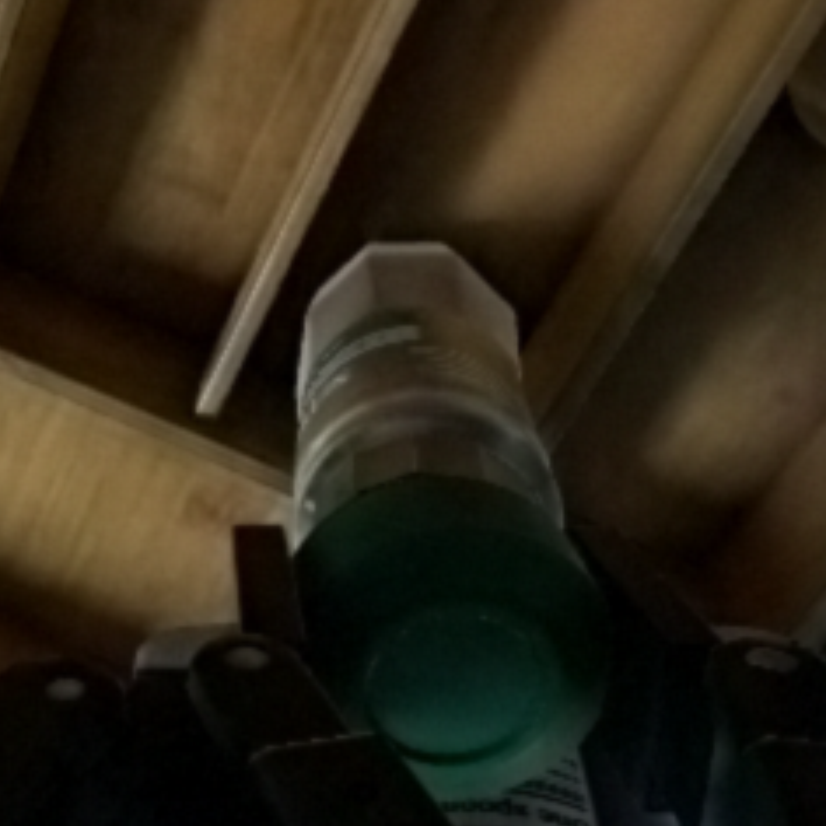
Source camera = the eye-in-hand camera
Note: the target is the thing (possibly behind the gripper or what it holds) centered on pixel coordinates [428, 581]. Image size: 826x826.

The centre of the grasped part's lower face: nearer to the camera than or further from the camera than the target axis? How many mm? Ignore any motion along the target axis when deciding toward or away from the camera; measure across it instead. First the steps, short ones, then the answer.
Leading end at x=427, y=608, target at x=428, y=581
Gap along the axis ≈ 10.2 mm
Pushed straight on, it lands at x=424, y=570
Its miss has a component of 11.9 px nearer to the camera
Scale that way ≈ 6.06 px/mm
Offset = 11.9 / 6.06 = 2.0 mm
Final answer: 2.0 mm nearer
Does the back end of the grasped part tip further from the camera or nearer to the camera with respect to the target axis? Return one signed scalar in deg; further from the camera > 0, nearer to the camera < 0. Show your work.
Leading end at x=427, y=608
10 mm back along its center line: x=441, y=651
If it were straight, that would be at x=431, y=650
The difference has a component of 2.2 px further from the camera
At about 6.59 px/mm, that's 2.2 / 6.59 = 0.3 mm
Its back end leans asin(0.3 / 10) = 2° that way, so its leading end points nearer to the camera
Final answer: 2
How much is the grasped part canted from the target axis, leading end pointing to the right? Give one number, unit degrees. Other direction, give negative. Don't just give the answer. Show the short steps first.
Leading end at x=427, y=608
10 mm back along its center line: x=441, y=651
If it were straight, that would be at x=431, y=650
The difference has a component of 9.7 px to the right
At about 8.04 px/mm, that's 9.7 / 8.04 = 1.2 mm
Its back end leans asin(1.2 / 10) = 7° that way, so its leading end points to the left
Final answer: -7
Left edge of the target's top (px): x=304, y=590
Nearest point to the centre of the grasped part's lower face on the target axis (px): x=432, y=620
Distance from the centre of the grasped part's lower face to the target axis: 2.0 mm
